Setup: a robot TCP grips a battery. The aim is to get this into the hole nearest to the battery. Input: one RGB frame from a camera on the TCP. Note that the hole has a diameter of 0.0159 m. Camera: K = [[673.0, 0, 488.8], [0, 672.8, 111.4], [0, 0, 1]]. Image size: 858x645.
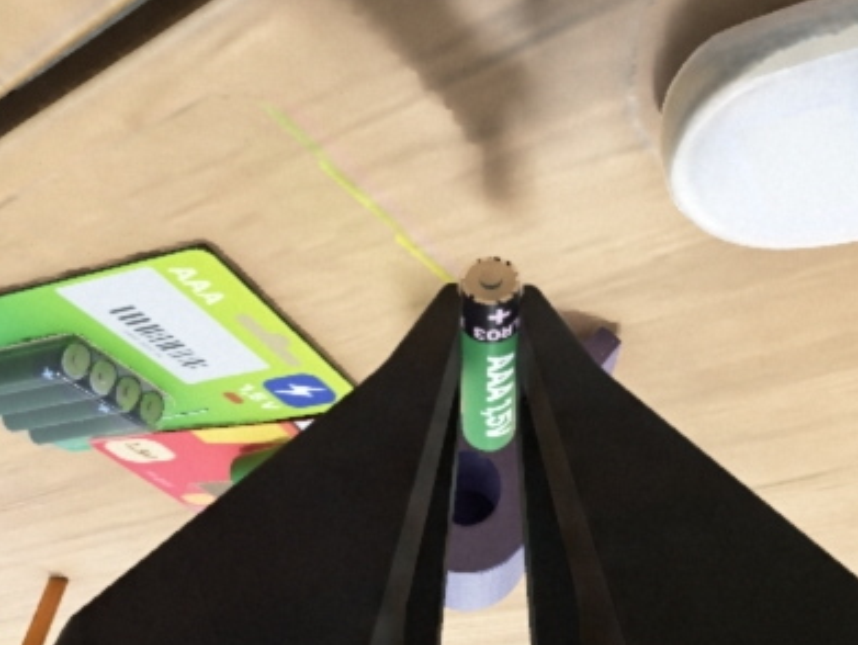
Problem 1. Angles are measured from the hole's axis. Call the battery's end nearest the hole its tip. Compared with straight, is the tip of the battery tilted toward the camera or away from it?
The tip is tilted 6° toward the camera.
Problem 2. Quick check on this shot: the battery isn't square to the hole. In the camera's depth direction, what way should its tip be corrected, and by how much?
Away from the camera, 6°
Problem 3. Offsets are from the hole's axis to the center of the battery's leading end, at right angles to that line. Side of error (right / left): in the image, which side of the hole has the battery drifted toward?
Right
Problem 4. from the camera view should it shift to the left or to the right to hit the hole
to the left
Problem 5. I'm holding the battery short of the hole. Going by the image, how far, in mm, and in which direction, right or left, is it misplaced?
4.6 mm, right
